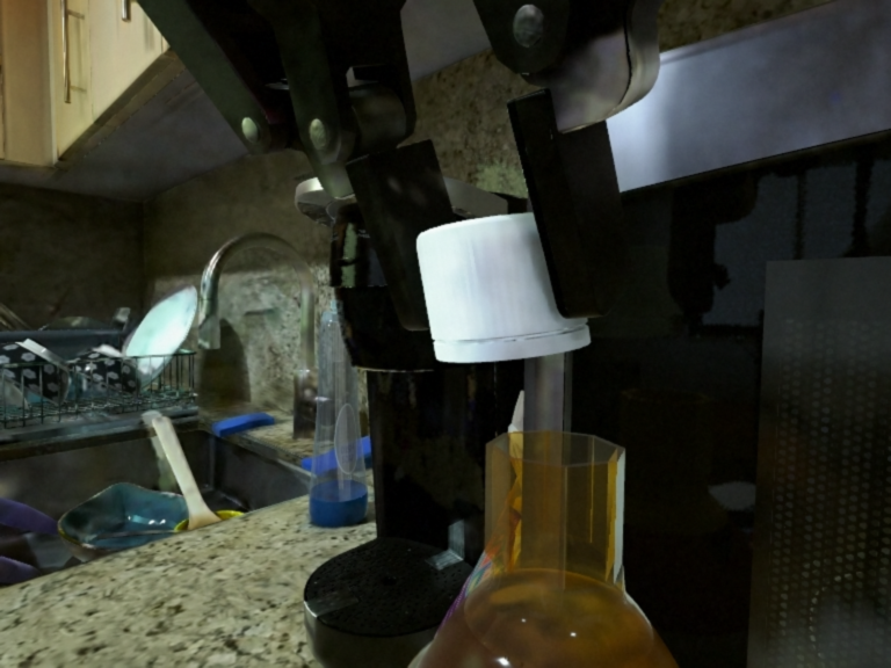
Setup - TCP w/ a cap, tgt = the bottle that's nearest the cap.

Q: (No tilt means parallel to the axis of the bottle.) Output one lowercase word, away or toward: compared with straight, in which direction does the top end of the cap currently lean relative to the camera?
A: toward

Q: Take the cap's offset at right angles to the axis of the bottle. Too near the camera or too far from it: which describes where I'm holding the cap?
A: Too far from it.

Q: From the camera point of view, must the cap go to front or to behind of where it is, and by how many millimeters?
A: To front, 5 mm

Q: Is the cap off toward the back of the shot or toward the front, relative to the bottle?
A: Toward the back

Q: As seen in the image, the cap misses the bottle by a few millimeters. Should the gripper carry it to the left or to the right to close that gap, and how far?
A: To the right, 9 mm

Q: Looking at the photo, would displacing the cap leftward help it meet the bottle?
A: No

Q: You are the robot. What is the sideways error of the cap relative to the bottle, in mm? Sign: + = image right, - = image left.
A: -9 mm

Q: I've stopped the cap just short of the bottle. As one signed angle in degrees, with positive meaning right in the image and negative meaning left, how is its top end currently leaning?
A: -7°
